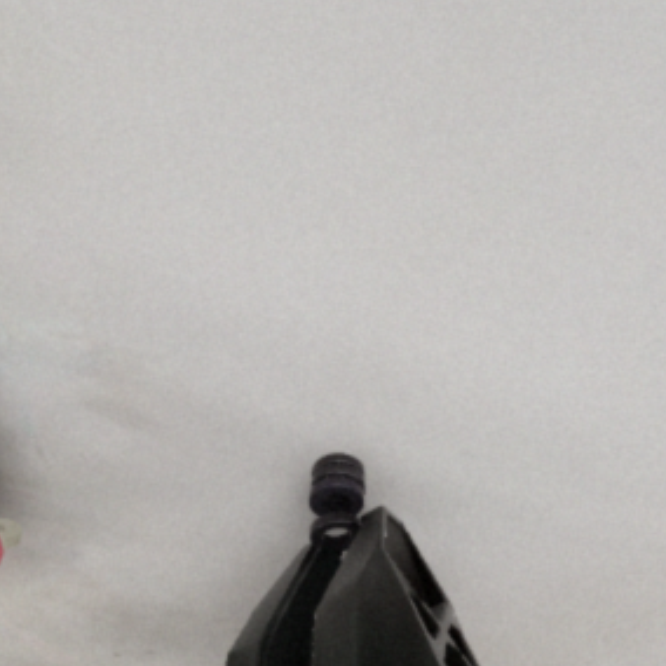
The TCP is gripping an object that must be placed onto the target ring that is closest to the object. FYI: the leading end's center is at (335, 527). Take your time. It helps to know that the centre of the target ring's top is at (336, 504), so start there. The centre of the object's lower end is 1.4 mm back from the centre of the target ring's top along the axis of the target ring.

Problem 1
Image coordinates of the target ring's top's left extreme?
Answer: (308, 503)

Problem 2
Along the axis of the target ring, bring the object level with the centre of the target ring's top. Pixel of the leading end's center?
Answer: (336, 521)

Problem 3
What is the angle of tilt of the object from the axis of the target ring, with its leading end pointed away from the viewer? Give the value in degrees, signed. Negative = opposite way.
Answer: -3.7

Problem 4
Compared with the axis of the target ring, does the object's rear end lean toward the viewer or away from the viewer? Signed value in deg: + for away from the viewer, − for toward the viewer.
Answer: 3.7

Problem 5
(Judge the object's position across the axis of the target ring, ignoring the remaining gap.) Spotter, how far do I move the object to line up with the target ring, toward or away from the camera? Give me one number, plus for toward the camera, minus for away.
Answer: +4.5 mm

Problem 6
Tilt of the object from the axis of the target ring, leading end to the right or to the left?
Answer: Left
